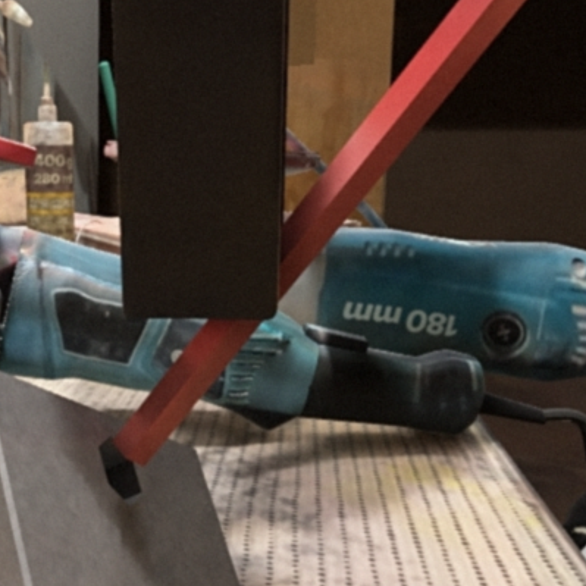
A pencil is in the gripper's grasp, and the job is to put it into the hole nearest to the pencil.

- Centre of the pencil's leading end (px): [130, 450]
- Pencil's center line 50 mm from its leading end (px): [335, 195]
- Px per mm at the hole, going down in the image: 6.3
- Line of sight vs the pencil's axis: 69 deg
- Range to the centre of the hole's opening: 13.3 cm
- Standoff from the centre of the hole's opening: 2 mm
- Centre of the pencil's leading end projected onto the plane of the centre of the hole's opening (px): [120, 455]
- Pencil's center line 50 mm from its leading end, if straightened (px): [435, 316]

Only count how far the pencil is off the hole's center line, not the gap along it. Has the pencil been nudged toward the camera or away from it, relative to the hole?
Away from it

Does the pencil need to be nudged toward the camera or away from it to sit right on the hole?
Toward it

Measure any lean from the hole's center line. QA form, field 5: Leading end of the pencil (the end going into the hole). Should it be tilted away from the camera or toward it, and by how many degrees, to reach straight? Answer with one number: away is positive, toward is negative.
-2°

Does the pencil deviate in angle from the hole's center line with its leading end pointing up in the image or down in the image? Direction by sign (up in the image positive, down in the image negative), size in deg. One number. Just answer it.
-25

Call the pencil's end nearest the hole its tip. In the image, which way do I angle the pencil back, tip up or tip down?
Tip up
